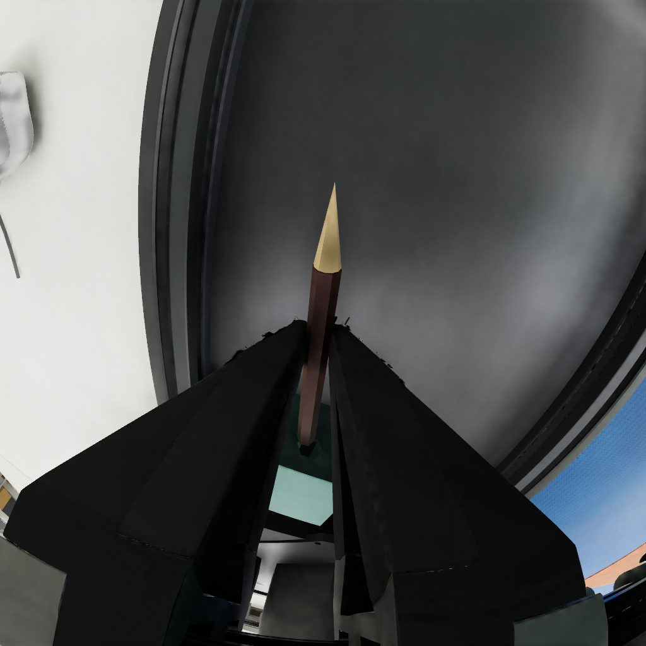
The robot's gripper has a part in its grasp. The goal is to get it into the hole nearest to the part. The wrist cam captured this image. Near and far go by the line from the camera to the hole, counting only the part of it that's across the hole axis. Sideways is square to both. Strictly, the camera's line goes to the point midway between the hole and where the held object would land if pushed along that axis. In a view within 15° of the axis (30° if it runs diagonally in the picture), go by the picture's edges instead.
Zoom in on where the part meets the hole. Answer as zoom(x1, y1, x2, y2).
zoom(260, 380, 360, 480)
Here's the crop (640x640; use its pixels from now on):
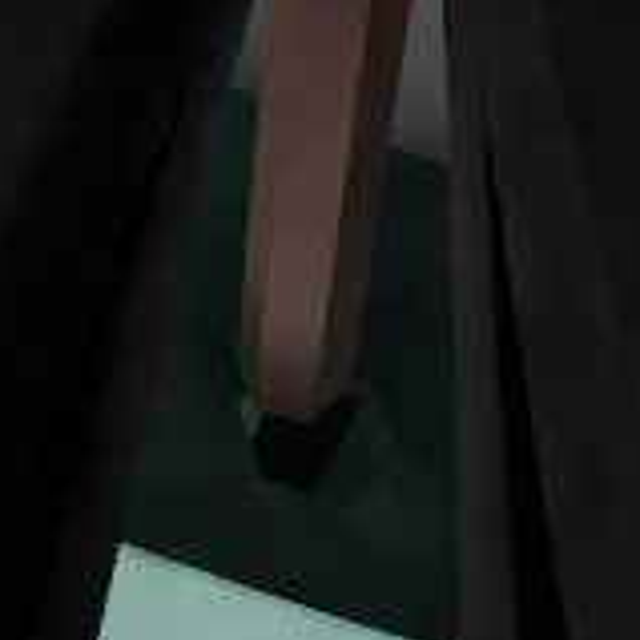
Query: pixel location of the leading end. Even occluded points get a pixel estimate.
(292, 377)
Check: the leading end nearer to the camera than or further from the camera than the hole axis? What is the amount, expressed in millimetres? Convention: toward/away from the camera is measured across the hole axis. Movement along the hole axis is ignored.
2 mm further
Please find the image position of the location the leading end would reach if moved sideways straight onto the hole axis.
(322, 425)
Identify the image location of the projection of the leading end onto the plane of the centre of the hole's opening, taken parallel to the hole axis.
(289, 383)
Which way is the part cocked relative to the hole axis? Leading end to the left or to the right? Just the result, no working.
right
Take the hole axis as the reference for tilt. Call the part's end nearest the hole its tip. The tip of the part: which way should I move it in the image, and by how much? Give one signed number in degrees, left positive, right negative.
10°
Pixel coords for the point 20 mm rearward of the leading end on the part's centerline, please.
(317, 192)
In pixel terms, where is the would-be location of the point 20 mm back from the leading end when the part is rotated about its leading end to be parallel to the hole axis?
(395, 180)
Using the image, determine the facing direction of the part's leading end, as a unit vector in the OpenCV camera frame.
[-0.11, 0.77, 0.63]
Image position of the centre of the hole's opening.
(319, 430)
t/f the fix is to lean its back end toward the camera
false
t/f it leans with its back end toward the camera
true
